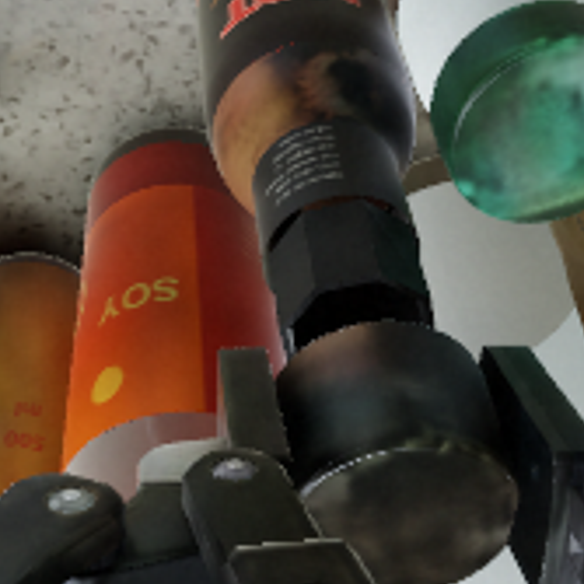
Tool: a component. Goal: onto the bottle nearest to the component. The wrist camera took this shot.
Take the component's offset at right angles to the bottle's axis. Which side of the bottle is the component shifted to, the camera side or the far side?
The camera side, 7 mm.

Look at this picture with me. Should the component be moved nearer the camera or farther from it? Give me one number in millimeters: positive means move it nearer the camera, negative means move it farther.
-7 mm

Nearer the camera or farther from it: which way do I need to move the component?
Farther from it.
